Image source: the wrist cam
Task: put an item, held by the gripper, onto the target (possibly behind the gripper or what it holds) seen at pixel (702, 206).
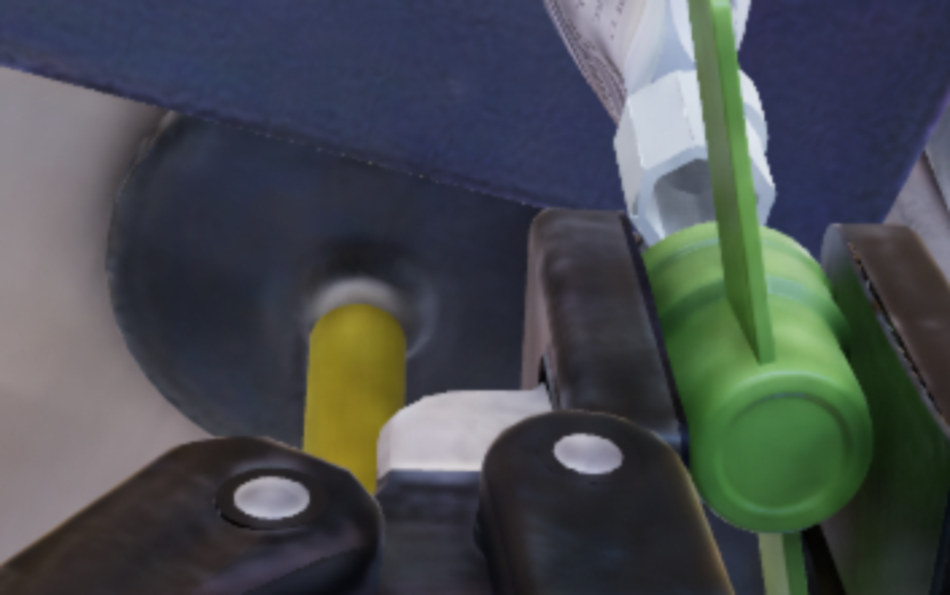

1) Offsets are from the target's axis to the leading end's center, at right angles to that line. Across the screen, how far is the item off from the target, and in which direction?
1.2 mm to the left
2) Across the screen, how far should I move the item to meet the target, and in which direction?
1.2 mm to the right
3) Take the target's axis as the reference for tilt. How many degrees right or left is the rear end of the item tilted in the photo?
8° right.
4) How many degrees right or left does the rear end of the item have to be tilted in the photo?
8° left.
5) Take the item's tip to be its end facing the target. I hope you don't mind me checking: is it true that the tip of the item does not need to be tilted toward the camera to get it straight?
No
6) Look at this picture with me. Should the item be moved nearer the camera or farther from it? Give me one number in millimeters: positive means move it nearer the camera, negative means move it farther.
-4.1 mm
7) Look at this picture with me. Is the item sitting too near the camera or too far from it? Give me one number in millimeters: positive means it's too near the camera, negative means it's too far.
+4.1 mm
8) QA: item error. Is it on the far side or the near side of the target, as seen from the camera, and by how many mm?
Near side, 4.1 mm
